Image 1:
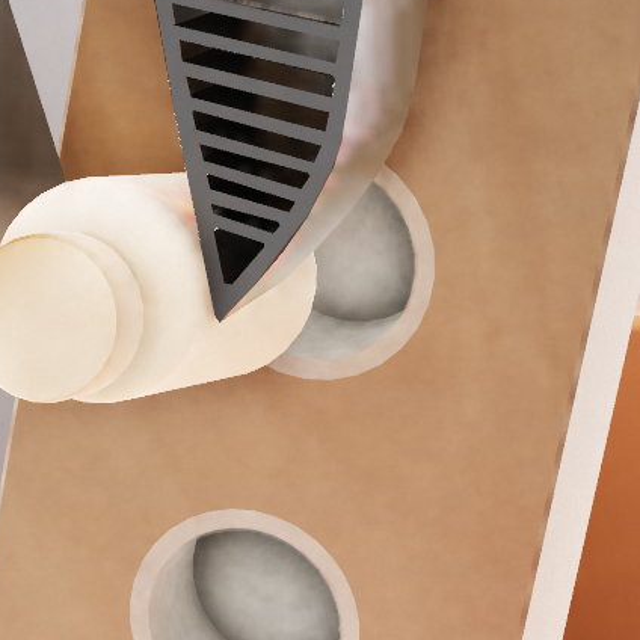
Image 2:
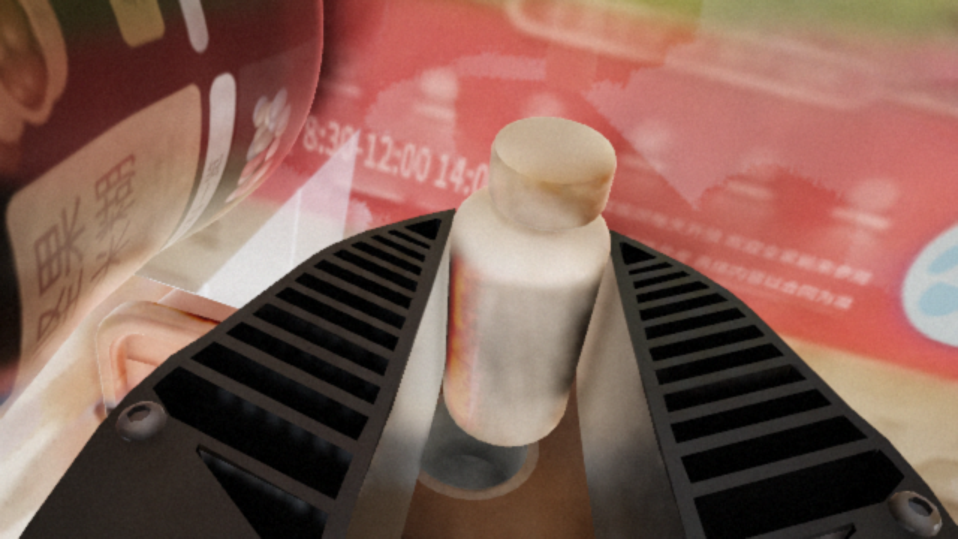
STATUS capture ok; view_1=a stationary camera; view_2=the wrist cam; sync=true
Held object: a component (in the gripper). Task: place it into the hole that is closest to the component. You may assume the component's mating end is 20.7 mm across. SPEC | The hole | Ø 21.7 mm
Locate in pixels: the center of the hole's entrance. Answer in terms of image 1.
x=314, y=259
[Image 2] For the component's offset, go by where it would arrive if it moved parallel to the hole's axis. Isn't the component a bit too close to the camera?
Yes
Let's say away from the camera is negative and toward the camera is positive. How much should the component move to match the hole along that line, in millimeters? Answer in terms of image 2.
-2.9 mm
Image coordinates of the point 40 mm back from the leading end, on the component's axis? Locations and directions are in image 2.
x=535, y=208
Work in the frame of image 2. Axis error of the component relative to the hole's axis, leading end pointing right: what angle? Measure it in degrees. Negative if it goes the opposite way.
0
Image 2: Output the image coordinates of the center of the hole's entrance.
x=469, y=440
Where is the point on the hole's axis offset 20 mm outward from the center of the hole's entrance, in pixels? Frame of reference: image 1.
x=260, y=307
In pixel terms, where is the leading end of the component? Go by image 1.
x=223, y=273
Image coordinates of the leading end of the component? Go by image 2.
x=504, y=396
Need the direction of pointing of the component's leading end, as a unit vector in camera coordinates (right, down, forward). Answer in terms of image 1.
[0.25, -0.06, 0.97]
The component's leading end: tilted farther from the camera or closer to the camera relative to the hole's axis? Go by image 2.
farther
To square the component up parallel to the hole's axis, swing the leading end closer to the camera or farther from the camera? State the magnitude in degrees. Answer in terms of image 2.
closer, 11°
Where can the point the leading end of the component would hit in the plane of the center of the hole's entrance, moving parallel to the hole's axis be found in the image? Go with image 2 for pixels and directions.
x=494, y=457
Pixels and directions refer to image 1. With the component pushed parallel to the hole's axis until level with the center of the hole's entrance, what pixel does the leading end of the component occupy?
x=264, y=239
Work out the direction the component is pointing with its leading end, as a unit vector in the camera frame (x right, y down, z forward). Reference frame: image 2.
[-0.07, 0.73, 0.68]
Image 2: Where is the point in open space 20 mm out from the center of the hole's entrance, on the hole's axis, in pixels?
x=480, y=357
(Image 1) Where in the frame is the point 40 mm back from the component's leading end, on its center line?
x=81, y=296
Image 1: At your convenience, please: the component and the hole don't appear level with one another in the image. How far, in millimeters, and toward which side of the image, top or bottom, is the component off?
Toward the top, 1.8 mm
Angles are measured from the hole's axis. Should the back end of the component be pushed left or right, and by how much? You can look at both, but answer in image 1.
Right, 2°
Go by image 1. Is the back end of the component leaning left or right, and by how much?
Left, 2°
